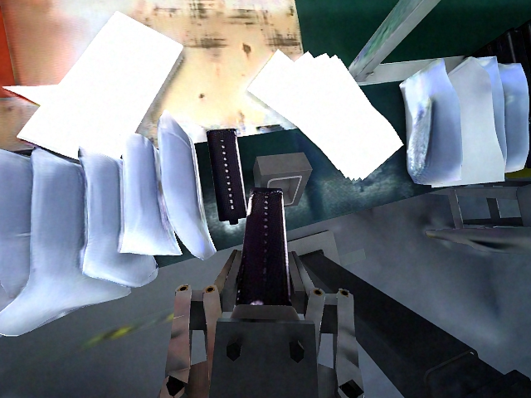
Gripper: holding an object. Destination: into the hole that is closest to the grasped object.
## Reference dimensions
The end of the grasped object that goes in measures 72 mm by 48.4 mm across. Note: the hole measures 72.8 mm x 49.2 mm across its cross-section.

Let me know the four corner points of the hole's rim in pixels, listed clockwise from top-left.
(269, 180), (300, 177), (291, 203), (266, 206)
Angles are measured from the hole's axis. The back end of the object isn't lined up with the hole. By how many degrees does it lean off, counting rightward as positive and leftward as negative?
-10°
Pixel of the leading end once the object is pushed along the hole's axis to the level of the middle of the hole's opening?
(264, 197)
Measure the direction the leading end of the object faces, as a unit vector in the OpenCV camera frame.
[0.02, -0.71, 0.71]
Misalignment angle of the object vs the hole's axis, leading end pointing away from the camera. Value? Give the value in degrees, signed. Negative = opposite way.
13
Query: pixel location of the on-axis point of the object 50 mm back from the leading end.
(265, 229)
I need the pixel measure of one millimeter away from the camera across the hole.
0.3
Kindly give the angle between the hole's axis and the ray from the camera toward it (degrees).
56°
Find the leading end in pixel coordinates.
(265, 203)
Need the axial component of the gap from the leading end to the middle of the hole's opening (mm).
12.9 mm
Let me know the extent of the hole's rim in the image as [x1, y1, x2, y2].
[266, 177, 300, 206]
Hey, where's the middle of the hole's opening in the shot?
(282, 193)
